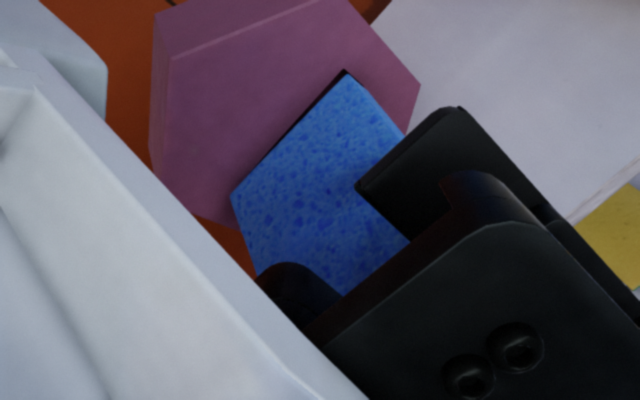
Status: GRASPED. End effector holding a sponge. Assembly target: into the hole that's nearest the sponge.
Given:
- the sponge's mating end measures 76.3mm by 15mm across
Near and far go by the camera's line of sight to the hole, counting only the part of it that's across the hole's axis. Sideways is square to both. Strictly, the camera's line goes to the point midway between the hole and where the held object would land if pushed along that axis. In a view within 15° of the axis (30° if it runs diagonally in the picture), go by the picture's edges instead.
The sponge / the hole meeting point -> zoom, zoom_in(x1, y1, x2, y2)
zoom_in(210, 0, 540, 330)
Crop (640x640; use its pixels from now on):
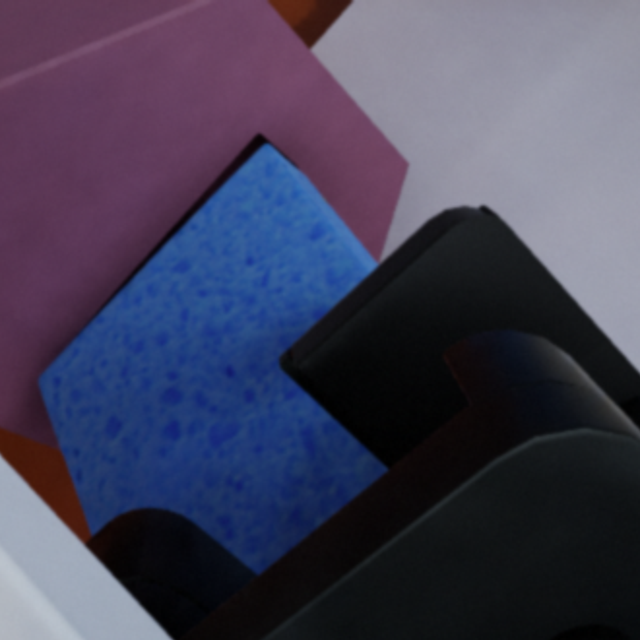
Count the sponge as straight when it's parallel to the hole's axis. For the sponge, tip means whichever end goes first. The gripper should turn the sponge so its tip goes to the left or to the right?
So the tip goes to the left.
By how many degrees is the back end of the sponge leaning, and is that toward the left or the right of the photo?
2.8°, toward the left.
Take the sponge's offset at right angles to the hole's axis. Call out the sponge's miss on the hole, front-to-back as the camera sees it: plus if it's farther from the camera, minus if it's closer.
-5.0 mm
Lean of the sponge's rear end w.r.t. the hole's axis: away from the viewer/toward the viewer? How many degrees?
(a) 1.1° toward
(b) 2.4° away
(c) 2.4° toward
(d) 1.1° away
b
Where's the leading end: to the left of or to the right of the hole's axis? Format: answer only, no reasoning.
left
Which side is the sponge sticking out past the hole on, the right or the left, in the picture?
left
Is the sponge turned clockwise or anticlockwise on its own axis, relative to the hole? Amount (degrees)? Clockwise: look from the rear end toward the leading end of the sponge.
anticlockwise, 0.7°
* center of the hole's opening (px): [166, 274]
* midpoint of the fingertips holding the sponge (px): [261, 451]
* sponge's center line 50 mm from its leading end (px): [246, 441]
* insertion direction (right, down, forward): [-0.38, -0.64, 0.66]
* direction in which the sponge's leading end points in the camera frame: [-0.36, -0.69, 0.63]
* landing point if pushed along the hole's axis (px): [152, 263]
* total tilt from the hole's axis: 3.7°
